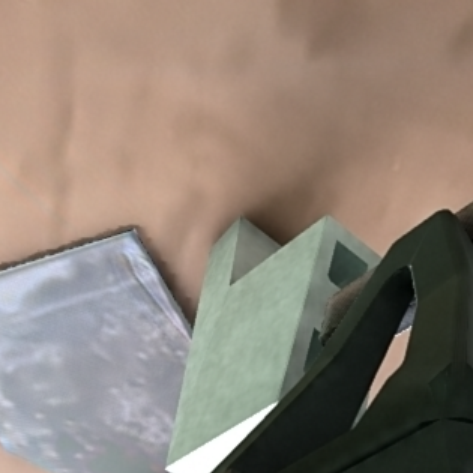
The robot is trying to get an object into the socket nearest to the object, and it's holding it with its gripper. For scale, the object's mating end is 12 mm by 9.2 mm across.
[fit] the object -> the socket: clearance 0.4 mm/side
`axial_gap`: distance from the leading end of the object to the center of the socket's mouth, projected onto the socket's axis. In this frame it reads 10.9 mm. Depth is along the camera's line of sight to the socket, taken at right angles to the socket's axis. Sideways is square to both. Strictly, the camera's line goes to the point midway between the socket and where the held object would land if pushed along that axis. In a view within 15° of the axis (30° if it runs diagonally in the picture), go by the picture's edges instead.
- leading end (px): [340, 331]
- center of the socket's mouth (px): [326, 363]
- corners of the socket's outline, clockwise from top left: [314, 327], [348, 352], [338, 399], [302, 374]
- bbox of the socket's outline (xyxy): [302, 327, 348, 399]
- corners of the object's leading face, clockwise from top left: [328, 298], [361, 322], [352, 366], [317, 342]
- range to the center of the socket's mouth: 20.5 cm
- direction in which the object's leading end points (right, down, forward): [-0.70, 0.40, 0.59]
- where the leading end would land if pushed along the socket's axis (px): [305, 353]
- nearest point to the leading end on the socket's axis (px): [361, 341]
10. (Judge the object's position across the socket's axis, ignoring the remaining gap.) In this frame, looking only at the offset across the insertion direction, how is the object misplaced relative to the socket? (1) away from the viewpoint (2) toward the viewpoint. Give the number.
2
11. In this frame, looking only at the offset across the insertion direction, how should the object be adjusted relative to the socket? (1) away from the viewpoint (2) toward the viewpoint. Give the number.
1
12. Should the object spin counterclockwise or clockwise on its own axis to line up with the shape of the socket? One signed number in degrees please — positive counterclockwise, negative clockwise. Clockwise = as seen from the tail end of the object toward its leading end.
-1
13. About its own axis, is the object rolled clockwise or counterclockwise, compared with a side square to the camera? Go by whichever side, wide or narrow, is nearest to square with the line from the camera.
counterclockwise
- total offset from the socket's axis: 5.6 mm
